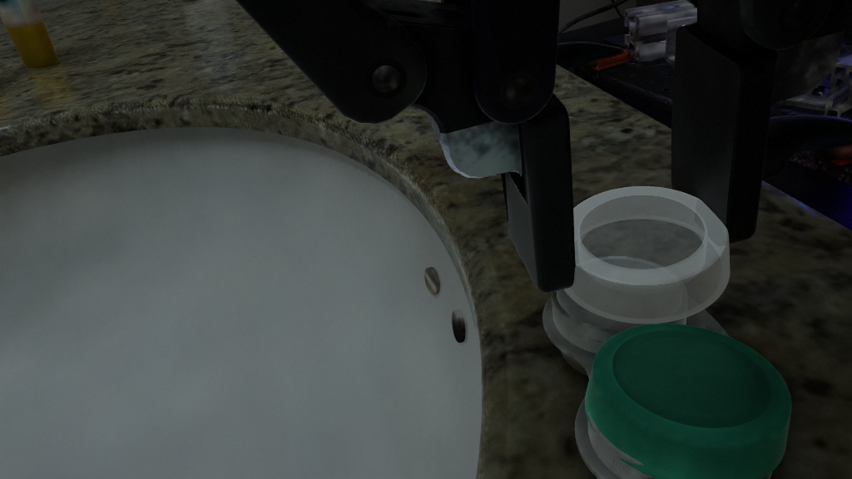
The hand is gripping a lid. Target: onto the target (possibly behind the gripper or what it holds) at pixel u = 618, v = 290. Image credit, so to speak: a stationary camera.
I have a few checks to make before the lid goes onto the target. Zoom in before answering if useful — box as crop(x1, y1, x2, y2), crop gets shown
crop(520, 140, 810, 430)
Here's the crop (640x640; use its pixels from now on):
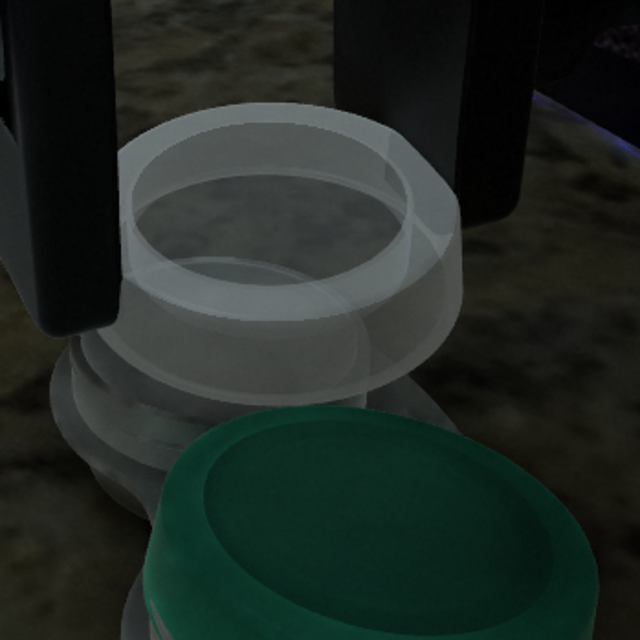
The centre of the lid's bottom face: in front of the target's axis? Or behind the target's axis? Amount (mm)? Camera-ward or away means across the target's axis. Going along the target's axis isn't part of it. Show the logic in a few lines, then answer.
Bottom at (264, 277), target at (216, 333)
Gap along the axis ≈ 8.7 mm
Pushed straight on, it lands at (262, 357)
Its miss has a component of 22.0 px toward the viewer
Scale that way ≈ 6.44 px/mm
Offset = 22.0 / 6.44 = 3.4 mm
=> In front, 3.4 mm
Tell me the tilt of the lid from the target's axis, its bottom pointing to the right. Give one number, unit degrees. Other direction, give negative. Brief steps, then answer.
Bottom at (264, 277)
10 mm back along its center line: (265, 188)
If it were straight, that would be at (267, 179)
The difference has a component of 1.8 px to the left
At about 12.46 px/mm, that's 1.8 / 12.46 = 0.1 mm
Its rear end leans asin(0.1 / 10) = 1° that way, so its bottom points to the right
=> 1
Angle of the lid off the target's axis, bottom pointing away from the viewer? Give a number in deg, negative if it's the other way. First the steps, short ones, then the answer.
Bottom at (264, 277)
10 mm back along its center line: (265, 188)
If it were straight, that would be at (267, 179)
The difference has a component of 7.8 px toward the viewer
At about 6.0 px/mm, that's 7.8 / 6.0 = 1.3 mm
Its rear end leans asin(1.3 / 10) = 7° that way, so its bottom points away from the viewer
=> 7
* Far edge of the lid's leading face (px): (264, 168)
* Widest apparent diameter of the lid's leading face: 380 px
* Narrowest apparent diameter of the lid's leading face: 240 px
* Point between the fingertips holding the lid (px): (234, 218)
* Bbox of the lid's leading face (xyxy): [81, 168, 461, 408]
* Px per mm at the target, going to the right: 11.1
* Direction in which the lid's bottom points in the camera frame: [0.19, 0.78, 0.60]
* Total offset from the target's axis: 5.4 mm
